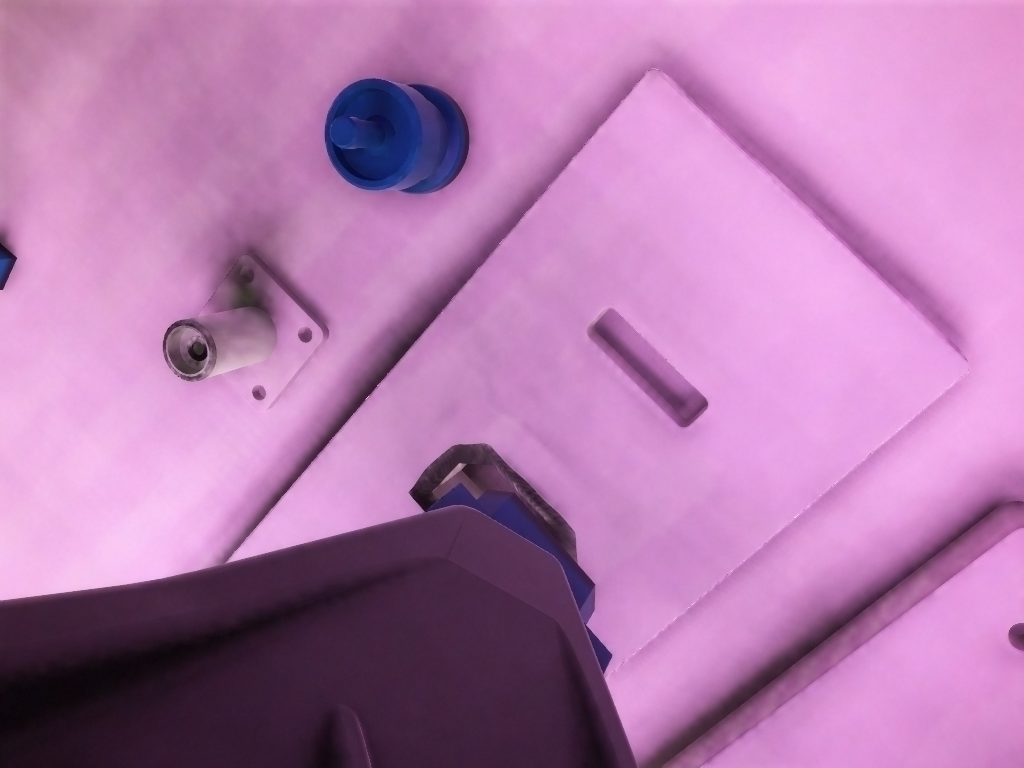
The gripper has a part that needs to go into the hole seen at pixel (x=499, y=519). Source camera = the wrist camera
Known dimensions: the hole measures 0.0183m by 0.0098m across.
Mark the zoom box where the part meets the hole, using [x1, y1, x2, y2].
[310, 178, 900, 768]
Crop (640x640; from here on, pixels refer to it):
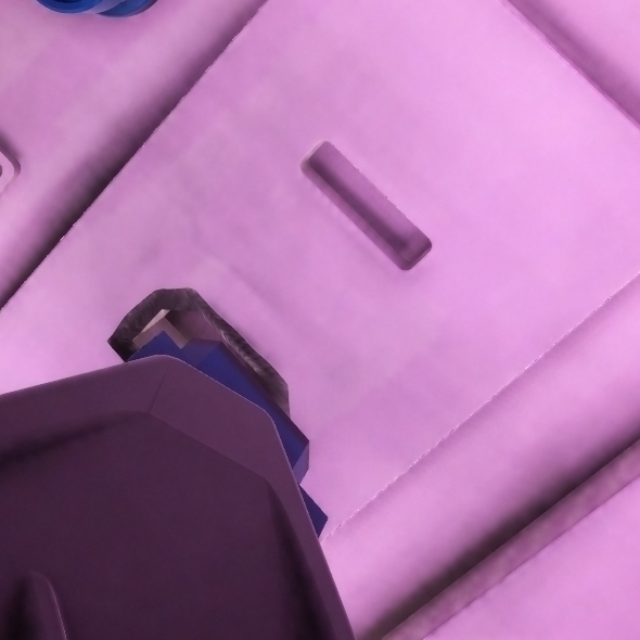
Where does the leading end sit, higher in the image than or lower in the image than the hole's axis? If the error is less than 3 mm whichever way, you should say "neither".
higher
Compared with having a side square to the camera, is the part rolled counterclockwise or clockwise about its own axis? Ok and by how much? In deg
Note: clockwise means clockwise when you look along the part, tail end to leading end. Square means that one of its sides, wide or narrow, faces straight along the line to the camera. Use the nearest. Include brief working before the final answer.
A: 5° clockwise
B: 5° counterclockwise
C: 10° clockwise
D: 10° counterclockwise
Across its leading end, its midline runs from (180, 349) to (294, 479)
Square to the camera, that would run from (171, 358) to (304, 470)
So it's rolled about 10° clockwise
=> C
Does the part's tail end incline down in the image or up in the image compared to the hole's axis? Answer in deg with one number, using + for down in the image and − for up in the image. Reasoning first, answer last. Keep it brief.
Leading end at (237, 414)
10 mm back along its center line: (201, 458)
If it were straight, that would be at (202, 456)
The difference has a component of 2.0 px down in the image
At about 10.7 px/mm, that's 2.0 / 10.7 = 0.2 mm
Its tail end leans asin(0.2 / 10) = 1° that way, so its leading end points up in the image
=> 1
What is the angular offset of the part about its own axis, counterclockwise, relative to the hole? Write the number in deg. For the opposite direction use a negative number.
-4
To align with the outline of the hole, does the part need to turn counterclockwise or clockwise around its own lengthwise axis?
counterclockwise
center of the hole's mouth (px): (205, 370)
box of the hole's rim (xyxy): [134, 309, 266, 446]
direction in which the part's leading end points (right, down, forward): [0.33, -0.21, 0.92]
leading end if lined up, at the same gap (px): (128, 447)
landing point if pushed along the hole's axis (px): (298, 340)
